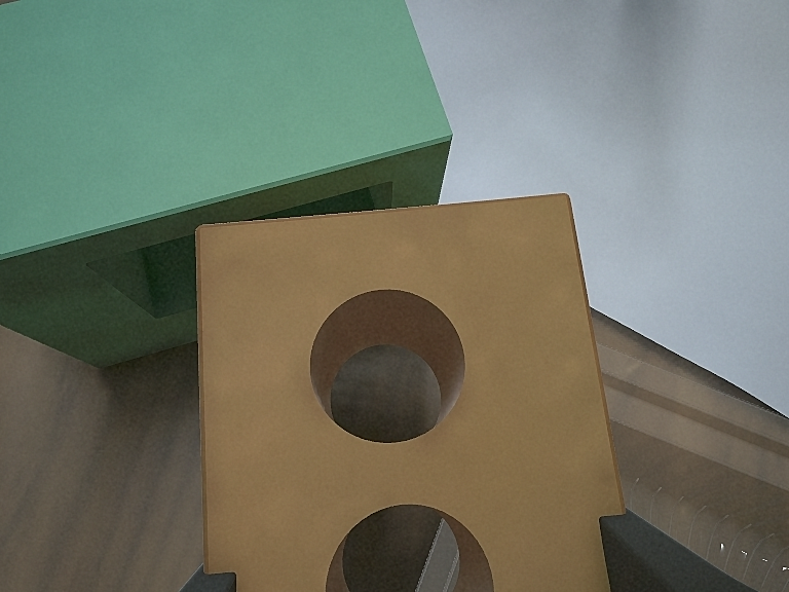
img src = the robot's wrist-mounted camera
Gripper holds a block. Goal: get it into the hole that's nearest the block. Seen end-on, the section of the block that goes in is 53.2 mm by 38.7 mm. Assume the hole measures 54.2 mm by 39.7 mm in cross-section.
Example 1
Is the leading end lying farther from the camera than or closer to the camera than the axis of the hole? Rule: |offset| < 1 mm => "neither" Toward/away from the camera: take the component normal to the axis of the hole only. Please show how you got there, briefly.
Leading end at (383, 250), hole at (260, 257)
Gap along the axis ≈ 12.9 mm
Pushed straight in, it lands at (361, 182)
Its miss has a component of 45.3 px closer to the camera
Scale that way ≈ 2.05 px/mm
Offset = 45.3 / 2.05 = 22.1 mm
=> closer
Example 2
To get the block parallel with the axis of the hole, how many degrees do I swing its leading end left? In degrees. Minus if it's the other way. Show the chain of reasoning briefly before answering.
Leading end at (383, 250)
30 mm back along its center line: (402, 432)
If it were straight, that would be at (438, 425)
The difference has a component of 37.2 px left
At about 6.4 px/mm, that's 37.2 / 6.4 = 5.8 mm
Its back end leans asin(5.8 / 30) = 11° that way, so its leading end points right
=> 11
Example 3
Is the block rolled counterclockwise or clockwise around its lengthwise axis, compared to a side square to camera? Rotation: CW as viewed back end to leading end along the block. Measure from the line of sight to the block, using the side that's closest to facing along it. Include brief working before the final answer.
Across its leading end, its midline runs from (223, 265) to (540, 236)
Square to the camera, that would run from (224, 267) to (541, 234)
So it's rolled about 2° clockwise
=> clockwise
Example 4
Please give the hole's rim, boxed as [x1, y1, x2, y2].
[83, 180, 392, 319]
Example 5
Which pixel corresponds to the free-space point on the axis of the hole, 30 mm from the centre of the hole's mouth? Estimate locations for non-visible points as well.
(299, 403)
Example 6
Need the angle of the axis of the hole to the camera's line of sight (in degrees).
70
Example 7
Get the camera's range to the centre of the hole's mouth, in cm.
14.2 cm
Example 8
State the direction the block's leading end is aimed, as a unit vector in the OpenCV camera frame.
[-0.10, -0.96, 0.26]
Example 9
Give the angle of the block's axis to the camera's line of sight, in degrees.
71
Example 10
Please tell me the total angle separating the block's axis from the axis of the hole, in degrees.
11
